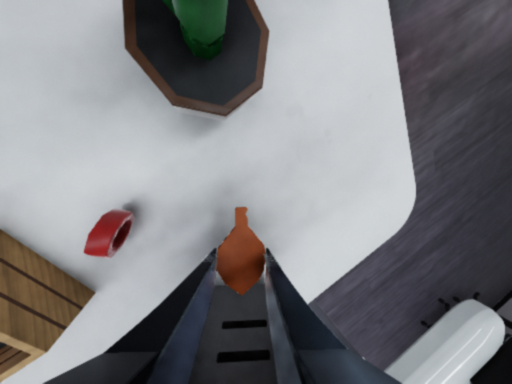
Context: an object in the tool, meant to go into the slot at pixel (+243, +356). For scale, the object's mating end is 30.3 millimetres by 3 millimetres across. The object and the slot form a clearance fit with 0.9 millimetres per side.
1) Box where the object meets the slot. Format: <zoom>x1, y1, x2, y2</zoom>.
<zoom>130, 134, 380, 384</zoom>
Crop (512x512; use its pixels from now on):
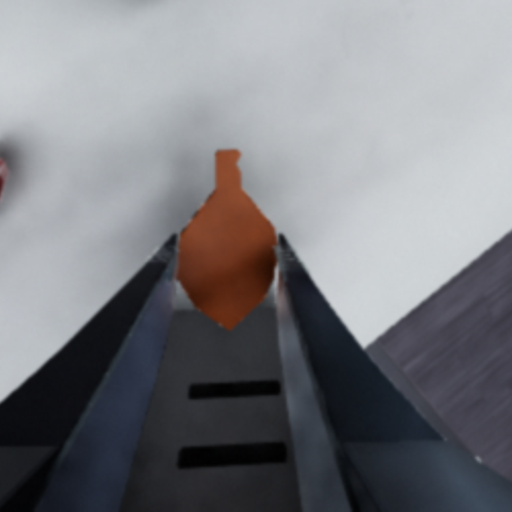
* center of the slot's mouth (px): (232, 454)
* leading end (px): (229, 328)
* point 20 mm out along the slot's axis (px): (230, 406)
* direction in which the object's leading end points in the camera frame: [0.01, 1.00, 0.02]
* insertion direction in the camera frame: [0.01, 0.96, 0.27]
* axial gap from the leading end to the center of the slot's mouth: 28.3 mm
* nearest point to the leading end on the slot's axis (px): (229, 384)
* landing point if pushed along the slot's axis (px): (232, 391)

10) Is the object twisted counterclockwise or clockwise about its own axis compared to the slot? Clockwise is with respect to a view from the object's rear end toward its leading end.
counterclockwise

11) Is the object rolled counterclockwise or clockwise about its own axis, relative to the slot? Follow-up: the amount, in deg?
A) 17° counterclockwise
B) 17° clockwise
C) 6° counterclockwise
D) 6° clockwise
C

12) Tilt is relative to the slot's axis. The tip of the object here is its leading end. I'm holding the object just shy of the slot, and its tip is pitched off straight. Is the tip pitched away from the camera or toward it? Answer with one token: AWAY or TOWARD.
TOWARD

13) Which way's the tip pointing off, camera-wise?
Toward the camera.

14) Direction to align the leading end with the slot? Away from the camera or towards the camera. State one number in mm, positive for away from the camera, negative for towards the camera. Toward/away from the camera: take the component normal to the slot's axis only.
-16.5

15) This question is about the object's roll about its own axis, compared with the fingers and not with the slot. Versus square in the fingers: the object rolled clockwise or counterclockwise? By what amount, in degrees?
7° counterclockwise

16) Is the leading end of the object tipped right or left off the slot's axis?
left

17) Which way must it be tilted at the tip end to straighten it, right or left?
right
